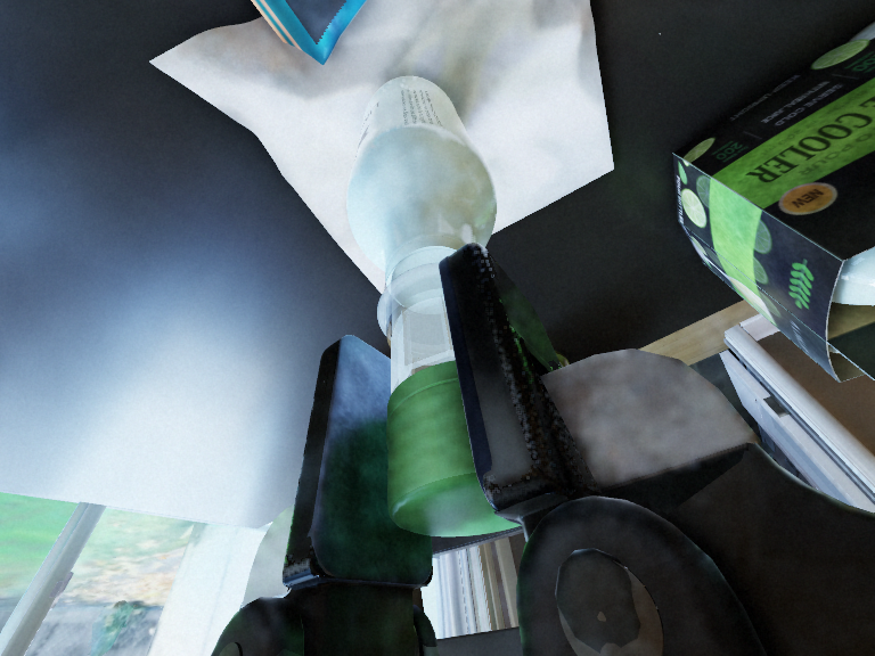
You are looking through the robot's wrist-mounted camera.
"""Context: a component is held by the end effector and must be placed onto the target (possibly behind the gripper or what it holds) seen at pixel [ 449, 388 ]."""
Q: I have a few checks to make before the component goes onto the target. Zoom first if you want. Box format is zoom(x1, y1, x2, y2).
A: zoom(280, 240, 580, 540)
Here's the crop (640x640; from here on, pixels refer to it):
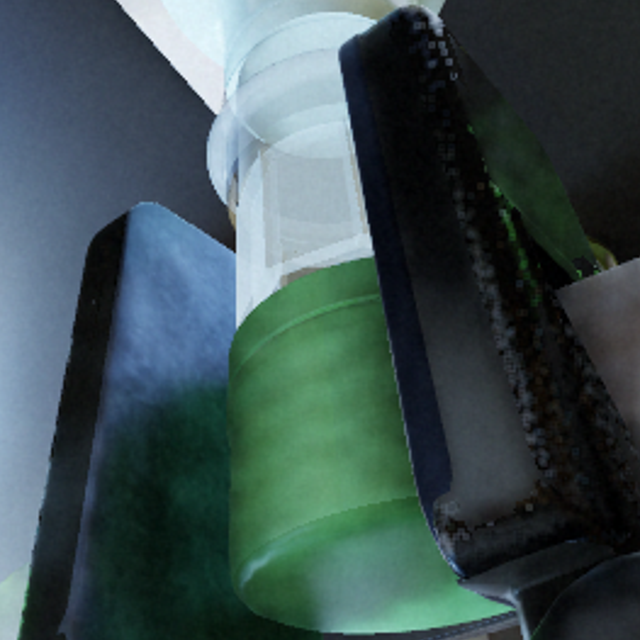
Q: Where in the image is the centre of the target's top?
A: (361, 315)
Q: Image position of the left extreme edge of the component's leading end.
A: (232, 376)
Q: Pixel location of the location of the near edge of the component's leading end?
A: (372, 254)
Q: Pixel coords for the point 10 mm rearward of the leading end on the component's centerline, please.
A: (406, 472)
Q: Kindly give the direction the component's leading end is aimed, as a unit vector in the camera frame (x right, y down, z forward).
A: [-0.09, -0.70, 0.71]
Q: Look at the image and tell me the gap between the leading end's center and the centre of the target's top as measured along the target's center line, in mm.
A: 3
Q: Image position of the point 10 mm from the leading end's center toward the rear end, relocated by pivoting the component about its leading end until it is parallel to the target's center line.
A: (407, 473)
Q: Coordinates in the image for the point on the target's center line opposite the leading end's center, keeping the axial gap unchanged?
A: (366, 345)
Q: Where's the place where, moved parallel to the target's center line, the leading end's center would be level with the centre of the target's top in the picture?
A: (381, 323)
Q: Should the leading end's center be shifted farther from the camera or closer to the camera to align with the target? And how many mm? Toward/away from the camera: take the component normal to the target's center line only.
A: 2 mm closer
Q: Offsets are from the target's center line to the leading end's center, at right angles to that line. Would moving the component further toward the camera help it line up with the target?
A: Yes
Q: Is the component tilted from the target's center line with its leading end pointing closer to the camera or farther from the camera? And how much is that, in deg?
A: 1 degree farther
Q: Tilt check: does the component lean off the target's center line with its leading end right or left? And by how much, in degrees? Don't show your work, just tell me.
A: 1 degree right
